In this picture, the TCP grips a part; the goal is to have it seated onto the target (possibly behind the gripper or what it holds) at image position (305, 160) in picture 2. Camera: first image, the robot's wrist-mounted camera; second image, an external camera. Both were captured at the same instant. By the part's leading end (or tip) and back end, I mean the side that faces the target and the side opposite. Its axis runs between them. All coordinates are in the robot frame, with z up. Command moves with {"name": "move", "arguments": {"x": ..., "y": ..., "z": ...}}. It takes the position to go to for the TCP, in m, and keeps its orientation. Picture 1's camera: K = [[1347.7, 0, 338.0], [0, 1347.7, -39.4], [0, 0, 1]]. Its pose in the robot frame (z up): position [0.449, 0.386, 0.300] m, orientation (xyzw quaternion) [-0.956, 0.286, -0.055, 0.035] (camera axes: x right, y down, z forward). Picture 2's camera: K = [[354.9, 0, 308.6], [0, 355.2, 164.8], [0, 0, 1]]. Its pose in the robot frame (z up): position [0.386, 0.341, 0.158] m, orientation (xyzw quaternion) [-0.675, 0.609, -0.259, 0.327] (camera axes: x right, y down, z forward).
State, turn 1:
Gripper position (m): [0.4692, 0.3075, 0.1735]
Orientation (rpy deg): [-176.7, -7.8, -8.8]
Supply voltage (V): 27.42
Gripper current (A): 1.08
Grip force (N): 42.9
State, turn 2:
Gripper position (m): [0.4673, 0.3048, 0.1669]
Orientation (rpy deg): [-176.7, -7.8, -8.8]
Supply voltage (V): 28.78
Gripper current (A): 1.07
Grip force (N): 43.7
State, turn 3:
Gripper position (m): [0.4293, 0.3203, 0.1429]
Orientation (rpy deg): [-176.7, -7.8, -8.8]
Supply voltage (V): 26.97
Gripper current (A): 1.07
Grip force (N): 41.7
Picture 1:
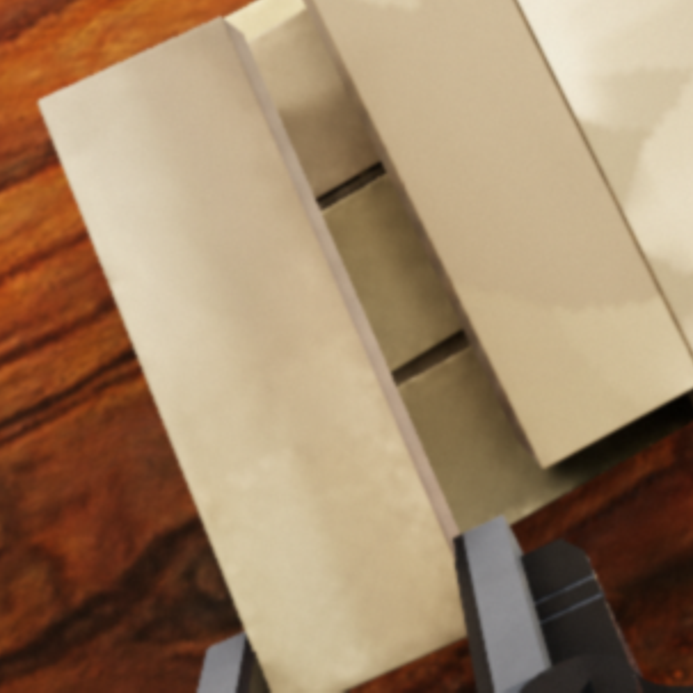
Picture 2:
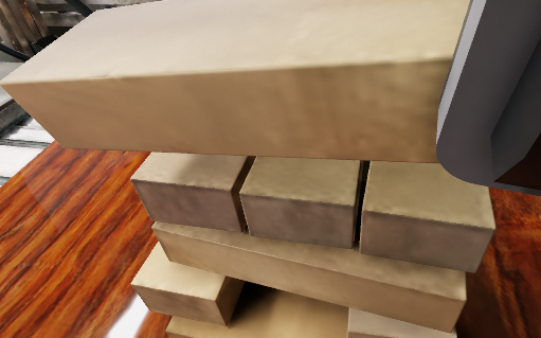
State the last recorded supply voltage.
26.97 V
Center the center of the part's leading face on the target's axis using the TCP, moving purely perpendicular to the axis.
{"name": "move", "arguments": {"x": 0.4399, "y": 0.3157, "z": 0.1429}}
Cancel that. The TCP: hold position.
{"name": "move", "arguments": {"x": 0.4293, "y": 0.3203, "z": 0.1429}}
